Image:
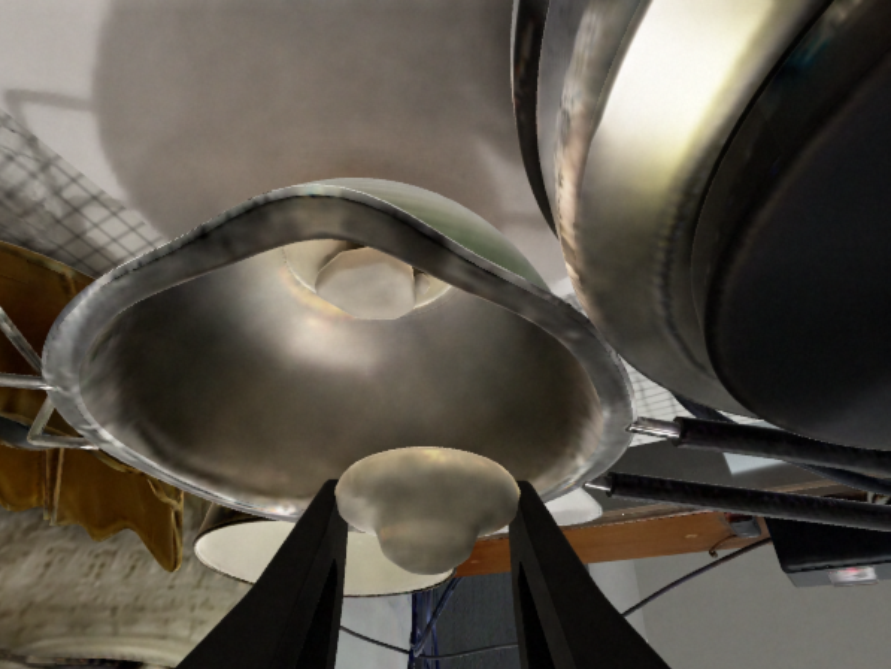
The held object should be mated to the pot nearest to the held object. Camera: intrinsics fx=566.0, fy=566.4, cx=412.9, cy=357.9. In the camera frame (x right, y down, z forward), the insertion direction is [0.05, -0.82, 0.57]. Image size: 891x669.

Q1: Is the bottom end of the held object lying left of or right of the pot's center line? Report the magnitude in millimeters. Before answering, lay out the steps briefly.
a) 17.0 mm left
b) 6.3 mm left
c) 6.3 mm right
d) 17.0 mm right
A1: Leading end at (427, 483), pot at (351, 436)
Gap along the axis ≈ 15.7 mm
Pushed straight in, it lands at (429, 414)
Its miss has a component of 75.9 px right
Scale that way ≈ 4.47 px/mm
Offset = 75.9 / 4.47 = 17.0 mm
Answer: d

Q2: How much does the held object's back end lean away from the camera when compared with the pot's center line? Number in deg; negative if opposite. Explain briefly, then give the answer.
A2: Leading end at (427, 483)
10 mm back along its center line: (426, 532)
If it were straight, that would be at (425, 533)
The difference has a component of 0.5 px toward the camera
At about 1.74 px/mm, that's 0.5 / 1.74 = 0.3 mm
Its back end leans asin(0.3 / 10) = 2° that way, so its leading end points away from the camera
Answer: -2

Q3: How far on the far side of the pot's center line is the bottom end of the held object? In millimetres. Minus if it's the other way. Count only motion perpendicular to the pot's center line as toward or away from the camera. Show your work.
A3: Leading end at (427, 483), pot at (351, 436)
Gap along the axis ≈ 15.7 mm
Pushed straight in, it lands at (429, 414)
Its miss has a component of 28.3 px toward the camera
Scale that way ≈ 2.1 px/mm
Offset = 28.3 / 2.1 = 13.5 mm
Answer: -13.5

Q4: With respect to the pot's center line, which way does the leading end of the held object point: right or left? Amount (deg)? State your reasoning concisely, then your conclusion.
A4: Leading end at (427, 483)
10 mm back along its center line: (426, 532)
If it were straight, that would be at (425, 533)
The difference has a component of 1.2 px right
At about 5.29 px/mm, that's 1.2 / 5.29 = 0.2 mm
Its back end leans asin(0.2 / 10) = 1° that way, so its leading end points left
Answer: 1° left
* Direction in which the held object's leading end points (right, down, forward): [0.02, -0.80, 0.59]
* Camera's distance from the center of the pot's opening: 13.4 cm
